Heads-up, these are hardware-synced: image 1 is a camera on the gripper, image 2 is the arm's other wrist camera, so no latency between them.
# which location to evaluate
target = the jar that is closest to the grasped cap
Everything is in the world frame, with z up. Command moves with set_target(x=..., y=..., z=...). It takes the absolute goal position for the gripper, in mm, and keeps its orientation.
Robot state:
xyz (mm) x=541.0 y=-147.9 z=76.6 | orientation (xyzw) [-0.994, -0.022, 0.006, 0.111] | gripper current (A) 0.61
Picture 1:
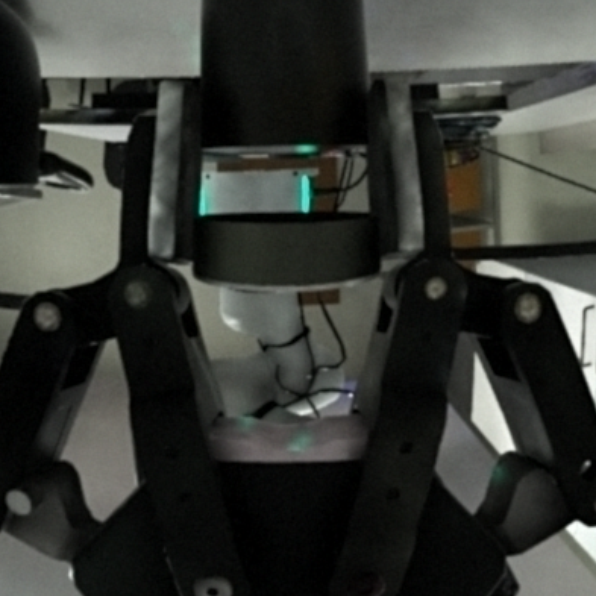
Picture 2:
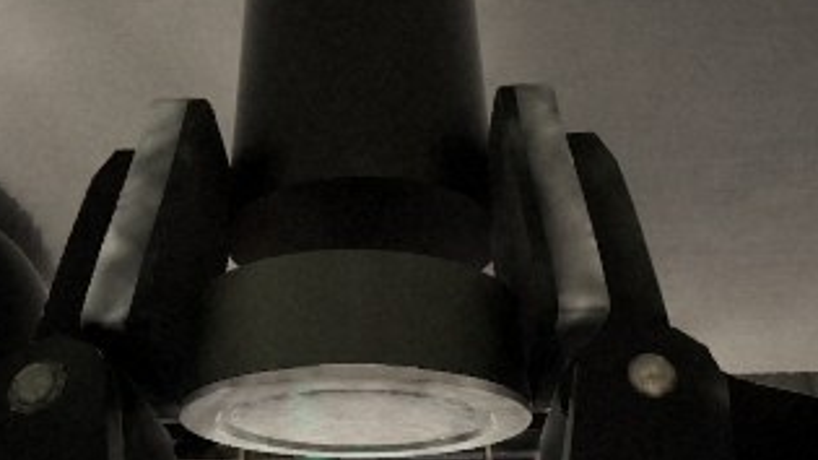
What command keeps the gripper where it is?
set_target(x=541.0, y=-147.9, z=76.6)
